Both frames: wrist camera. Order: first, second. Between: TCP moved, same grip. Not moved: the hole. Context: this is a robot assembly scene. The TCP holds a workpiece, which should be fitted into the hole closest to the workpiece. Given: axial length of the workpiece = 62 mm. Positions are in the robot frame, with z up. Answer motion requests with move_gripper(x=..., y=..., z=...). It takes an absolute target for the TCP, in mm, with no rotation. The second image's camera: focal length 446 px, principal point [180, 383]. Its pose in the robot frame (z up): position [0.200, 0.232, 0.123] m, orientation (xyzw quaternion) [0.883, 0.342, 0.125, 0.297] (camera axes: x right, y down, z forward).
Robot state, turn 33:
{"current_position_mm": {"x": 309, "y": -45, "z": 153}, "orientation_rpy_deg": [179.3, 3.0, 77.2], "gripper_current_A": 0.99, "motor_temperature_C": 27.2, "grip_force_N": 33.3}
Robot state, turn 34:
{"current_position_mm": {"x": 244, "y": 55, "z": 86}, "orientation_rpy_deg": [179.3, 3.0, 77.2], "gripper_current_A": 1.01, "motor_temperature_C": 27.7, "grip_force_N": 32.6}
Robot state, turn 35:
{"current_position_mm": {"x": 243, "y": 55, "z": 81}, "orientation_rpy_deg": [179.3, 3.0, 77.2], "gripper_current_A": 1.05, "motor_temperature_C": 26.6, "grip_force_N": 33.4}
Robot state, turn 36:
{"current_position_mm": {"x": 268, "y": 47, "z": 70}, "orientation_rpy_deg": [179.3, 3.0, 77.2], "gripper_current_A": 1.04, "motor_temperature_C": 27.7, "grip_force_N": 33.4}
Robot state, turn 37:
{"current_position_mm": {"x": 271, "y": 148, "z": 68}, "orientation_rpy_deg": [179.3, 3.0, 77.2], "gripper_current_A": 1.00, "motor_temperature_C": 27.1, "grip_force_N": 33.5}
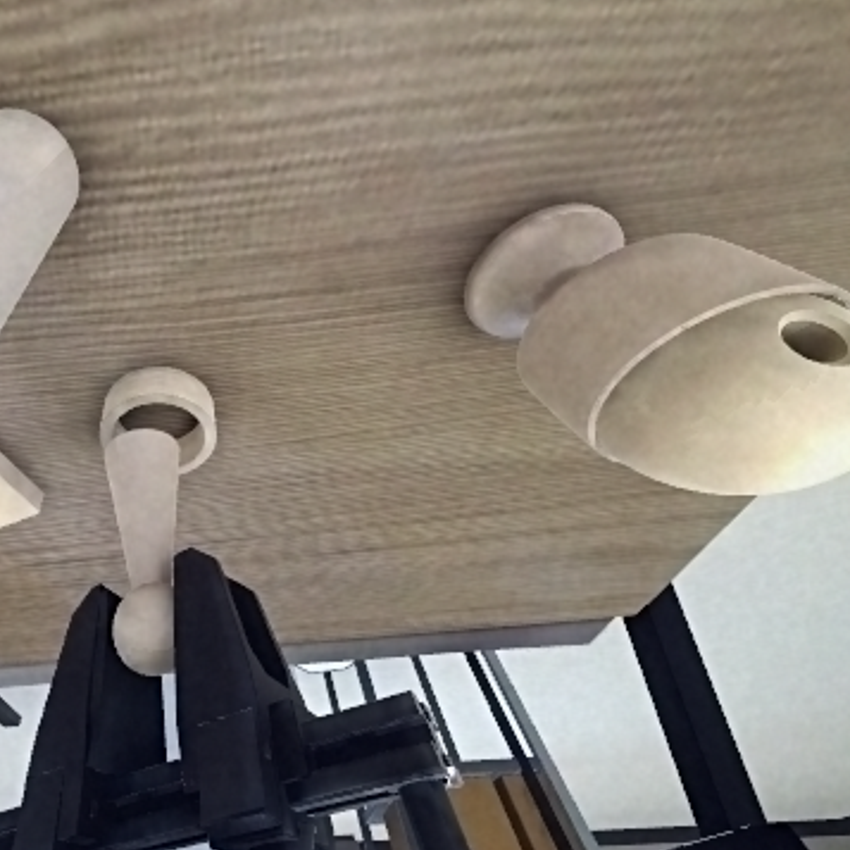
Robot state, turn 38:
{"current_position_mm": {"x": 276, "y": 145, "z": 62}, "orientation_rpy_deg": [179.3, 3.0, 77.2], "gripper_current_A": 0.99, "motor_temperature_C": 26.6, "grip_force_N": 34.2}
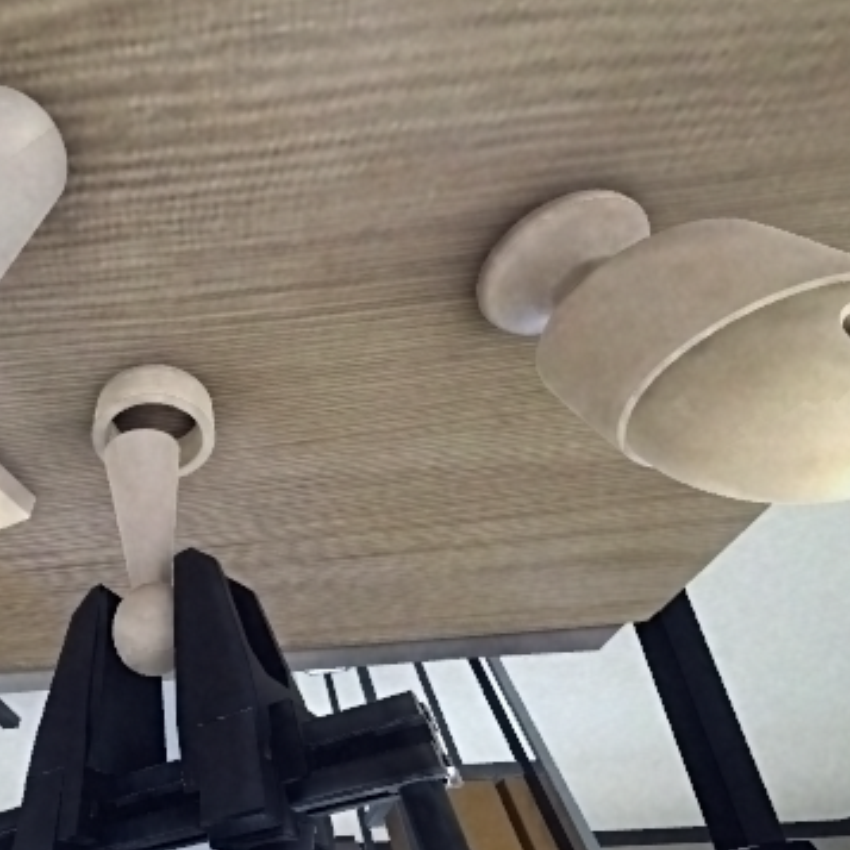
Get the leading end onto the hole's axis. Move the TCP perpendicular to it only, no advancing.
move_gripper(x=279, y=147, z=62)

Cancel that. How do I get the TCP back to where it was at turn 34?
move_gripper(x=244, y=55, z=86)
